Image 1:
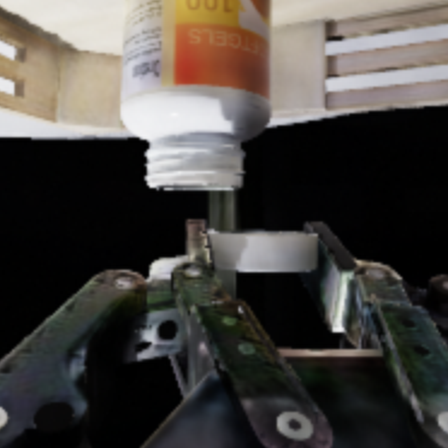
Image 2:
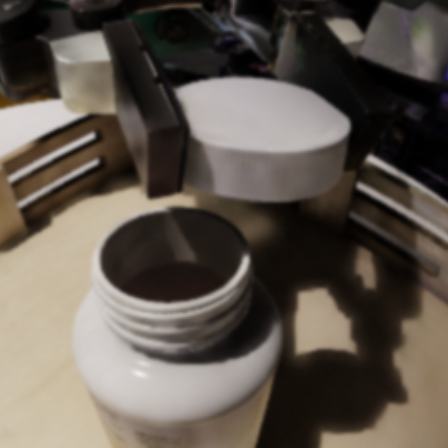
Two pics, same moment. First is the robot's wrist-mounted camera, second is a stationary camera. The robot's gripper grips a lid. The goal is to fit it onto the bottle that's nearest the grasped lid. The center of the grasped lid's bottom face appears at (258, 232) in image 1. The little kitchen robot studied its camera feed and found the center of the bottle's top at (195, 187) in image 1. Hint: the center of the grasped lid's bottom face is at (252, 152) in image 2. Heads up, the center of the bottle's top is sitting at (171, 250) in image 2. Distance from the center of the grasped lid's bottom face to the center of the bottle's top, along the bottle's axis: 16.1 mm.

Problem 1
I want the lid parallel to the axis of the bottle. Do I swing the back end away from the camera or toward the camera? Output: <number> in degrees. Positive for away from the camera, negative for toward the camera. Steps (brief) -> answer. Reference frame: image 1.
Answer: If it were straight, the lid would be seen about 91° from end-on
It's seen about 92° from end-on
Its back end leans 92 - 91 = 1° away from the camera, so its leading end points toward the camera
Final answer: -1
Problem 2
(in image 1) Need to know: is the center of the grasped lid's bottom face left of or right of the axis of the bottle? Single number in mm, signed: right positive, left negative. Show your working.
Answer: Leading end at (258, 232), bottle at (195, 187)
Gap along the axis ≈ 16.1 mm
Pushed straight on, it lands at (259, 186)
Its miss has a component of 64.0 px right
Scale that way ≈ 2.77 px/mm
Offset = 64.0 / 2.77 = 23.1 mm
Final answer: 23.1
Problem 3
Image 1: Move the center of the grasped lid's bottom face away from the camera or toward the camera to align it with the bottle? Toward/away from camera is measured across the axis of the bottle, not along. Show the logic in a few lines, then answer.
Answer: Image 1: leading end at (258, 232), bottle at (195, 187)
Image 2: leading end at (252, 152), bottle at (171, 250)
Let g be the gap along the axis, d the offset away from image 1's camera, and s the offset to the right in image 1
s ≈ 23.1 mm
In image 1 it looks 15.5 mm out along the axis: 1.0 g + 0.07 d = 15.5
In image 2 it looks 21.6 mm out along the axis: 0.76 g - 0.61 d + 0.23 s = 21.6
Solving: g = 16.0 mm, d = -6.8 mm
Final answer: away
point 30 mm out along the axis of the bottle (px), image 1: (193, 268)
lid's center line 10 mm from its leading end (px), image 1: (258, 261)
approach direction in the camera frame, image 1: [0.01, -1.00, 0.08]
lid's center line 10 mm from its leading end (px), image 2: (254, 112)
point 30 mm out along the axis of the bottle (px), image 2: (160, 126)
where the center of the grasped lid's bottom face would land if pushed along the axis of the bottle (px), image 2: (247, 209)
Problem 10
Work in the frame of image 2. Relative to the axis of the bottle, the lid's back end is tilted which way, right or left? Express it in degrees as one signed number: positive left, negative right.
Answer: 0
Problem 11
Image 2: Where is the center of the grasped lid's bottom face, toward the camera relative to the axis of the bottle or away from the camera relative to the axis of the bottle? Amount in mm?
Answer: away, 16.6 mm
